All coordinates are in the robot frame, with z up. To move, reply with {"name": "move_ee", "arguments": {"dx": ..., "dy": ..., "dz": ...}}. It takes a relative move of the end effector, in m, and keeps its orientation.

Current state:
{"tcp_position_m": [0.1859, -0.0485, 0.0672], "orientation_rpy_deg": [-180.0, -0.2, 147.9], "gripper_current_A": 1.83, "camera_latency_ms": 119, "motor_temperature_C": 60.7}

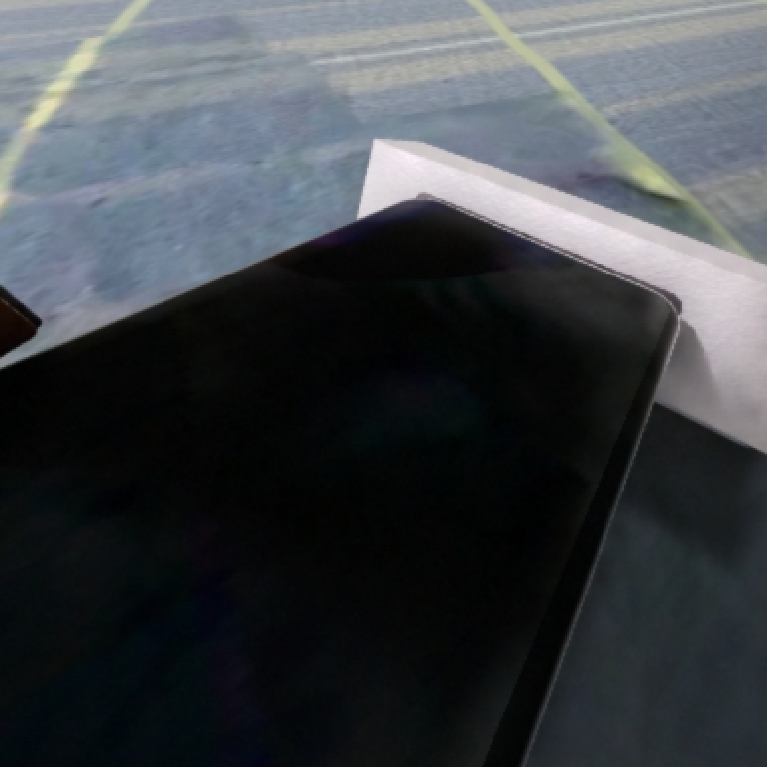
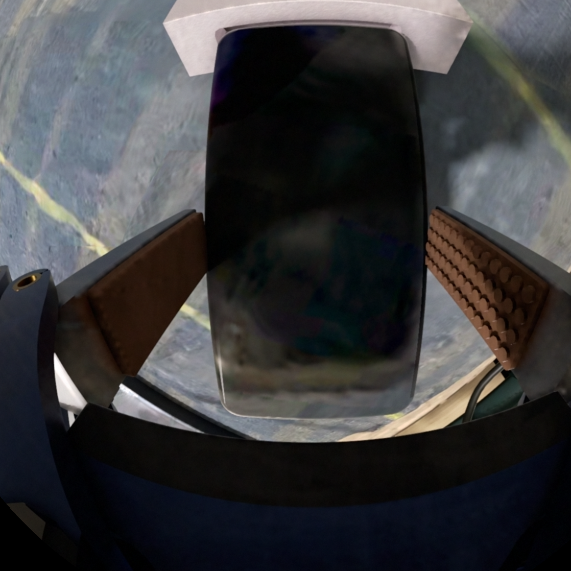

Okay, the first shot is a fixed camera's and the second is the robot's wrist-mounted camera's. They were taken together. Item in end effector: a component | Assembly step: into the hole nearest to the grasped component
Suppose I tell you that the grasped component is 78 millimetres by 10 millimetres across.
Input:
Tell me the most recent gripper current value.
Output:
1.83 A

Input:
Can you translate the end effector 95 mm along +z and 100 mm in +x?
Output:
{"name": "move_ee", "arguments": {"dx": 0.1000, "dy": 0.0000, "dz": 0.0950}}
